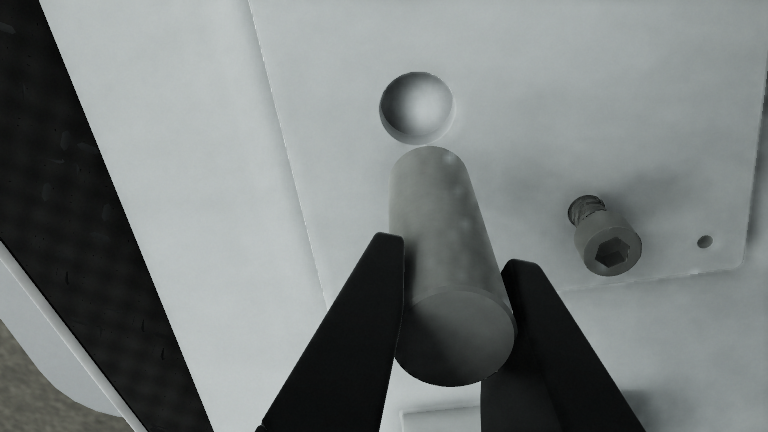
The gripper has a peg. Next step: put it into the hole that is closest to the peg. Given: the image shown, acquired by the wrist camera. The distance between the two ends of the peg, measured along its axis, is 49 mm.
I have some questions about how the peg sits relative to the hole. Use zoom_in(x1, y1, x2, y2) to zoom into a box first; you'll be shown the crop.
zoom_in(260, 0, 650, 390)
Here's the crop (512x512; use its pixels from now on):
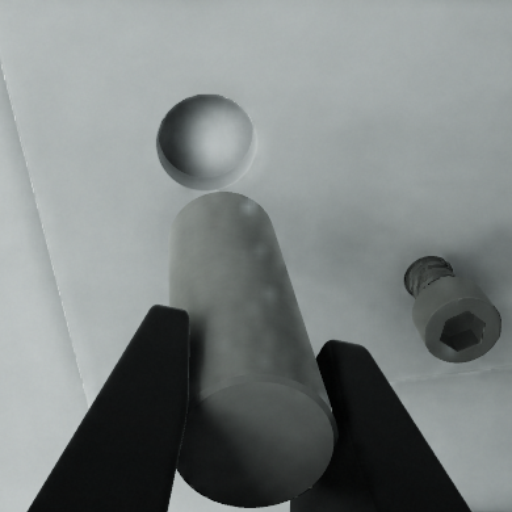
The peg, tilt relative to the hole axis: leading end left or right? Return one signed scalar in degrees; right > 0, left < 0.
-1.0
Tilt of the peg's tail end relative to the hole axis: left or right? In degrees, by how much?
1.0° right
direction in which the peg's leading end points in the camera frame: [0.00, -0.45, 0.89]
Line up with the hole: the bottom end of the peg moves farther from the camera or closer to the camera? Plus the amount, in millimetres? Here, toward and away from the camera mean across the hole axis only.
8 mm closer
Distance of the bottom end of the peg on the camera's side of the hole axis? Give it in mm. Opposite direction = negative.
-8
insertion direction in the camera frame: [0.02, -0.46, 0.89]
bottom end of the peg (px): [221, 240]
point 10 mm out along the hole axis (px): [208, 162]
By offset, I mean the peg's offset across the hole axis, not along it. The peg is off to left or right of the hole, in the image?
Right
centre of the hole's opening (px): [206, 144]
